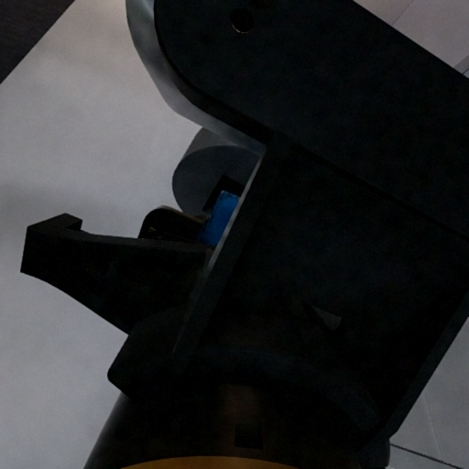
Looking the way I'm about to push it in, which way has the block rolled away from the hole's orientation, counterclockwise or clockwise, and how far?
Counterclockwise, 6°.
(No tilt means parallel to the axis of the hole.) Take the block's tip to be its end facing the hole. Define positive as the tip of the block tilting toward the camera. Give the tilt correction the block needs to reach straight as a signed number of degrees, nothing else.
-4
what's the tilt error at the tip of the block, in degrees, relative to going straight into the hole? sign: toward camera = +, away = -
+4°
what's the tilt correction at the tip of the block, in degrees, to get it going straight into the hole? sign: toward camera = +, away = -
-4°
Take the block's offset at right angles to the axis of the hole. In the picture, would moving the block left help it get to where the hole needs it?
Yes
